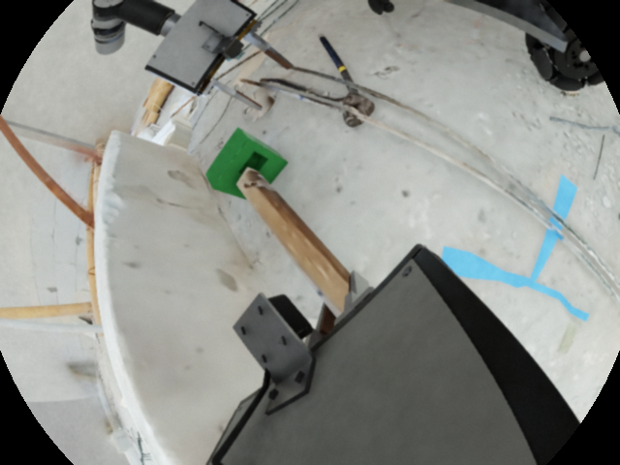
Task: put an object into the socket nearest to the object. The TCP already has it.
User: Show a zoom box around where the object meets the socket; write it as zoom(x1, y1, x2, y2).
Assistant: zoom(190, 90, 310, 210)
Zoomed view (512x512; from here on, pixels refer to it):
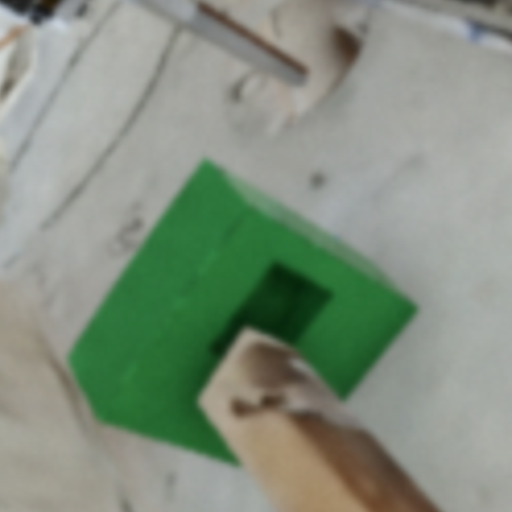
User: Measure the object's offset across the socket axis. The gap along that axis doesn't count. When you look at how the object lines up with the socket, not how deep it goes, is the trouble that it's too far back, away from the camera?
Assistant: Yes
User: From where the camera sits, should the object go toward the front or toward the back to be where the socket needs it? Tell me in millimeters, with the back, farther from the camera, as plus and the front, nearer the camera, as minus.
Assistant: -7.3 mm
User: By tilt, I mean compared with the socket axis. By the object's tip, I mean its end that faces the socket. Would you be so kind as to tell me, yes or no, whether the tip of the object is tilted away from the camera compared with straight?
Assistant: Yes
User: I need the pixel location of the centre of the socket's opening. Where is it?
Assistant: (271, 321)
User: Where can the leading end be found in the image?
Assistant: (245, 373)
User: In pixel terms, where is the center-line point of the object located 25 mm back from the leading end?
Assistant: (280, 420)
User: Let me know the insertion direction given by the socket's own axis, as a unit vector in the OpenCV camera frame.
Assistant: [-0.57, -0.69, 0.44]
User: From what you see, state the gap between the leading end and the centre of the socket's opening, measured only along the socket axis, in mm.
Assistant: 3.2
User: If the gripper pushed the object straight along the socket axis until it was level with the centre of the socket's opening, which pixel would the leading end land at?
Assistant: (241, 367)
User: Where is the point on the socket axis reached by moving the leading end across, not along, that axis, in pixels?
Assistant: (276, 327)
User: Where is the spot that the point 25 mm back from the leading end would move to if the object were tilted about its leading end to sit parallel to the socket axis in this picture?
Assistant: (282, 423)
